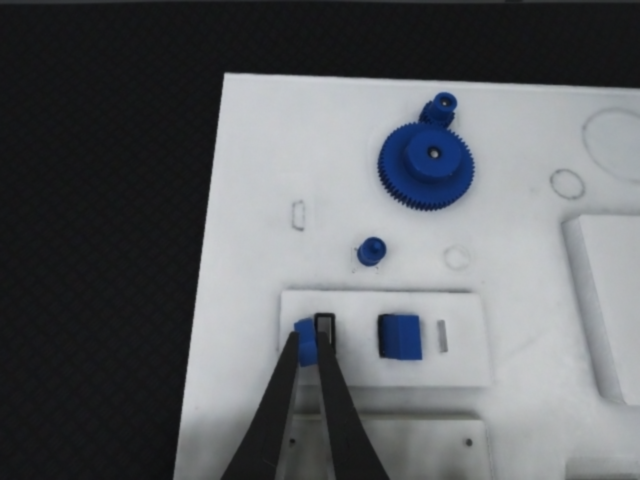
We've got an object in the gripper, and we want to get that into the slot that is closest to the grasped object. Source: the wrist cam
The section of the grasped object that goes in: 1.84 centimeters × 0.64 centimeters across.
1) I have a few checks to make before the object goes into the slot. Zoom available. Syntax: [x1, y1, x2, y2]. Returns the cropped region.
[260, 290, 360, 390]
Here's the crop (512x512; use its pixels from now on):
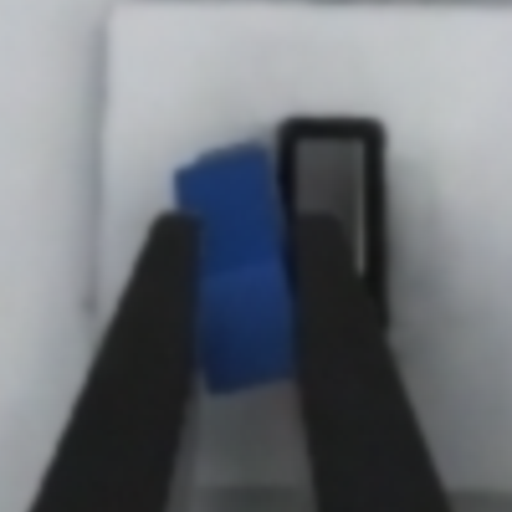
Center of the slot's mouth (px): (329, 233)
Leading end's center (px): (249, 234)
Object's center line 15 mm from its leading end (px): (247, 282)
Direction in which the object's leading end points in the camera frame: [-0.03, 0.04, 1.00]
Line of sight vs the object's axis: 16°
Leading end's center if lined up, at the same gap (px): (332, 236)
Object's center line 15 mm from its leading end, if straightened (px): (248, 242)
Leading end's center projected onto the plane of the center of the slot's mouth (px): (249, 230)

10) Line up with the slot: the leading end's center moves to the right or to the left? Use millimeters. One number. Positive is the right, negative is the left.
+9

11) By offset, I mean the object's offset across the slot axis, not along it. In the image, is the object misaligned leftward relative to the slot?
Yes

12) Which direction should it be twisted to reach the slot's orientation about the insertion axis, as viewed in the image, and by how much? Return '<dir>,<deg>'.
clockwise,15

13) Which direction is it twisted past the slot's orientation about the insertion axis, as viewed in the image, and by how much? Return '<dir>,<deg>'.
counterclockwise,15

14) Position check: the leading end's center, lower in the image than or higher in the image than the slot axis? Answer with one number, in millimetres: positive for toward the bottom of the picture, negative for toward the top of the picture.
0

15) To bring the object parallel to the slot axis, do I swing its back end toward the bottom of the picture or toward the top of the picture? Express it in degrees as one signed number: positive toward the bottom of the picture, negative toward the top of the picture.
-14

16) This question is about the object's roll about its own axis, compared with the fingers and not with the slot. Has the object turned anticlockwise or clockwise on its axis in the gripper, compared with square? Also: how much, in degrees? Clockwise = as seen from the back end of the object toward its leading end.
Anticlockwise, 15°
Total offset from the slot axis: 9 mm
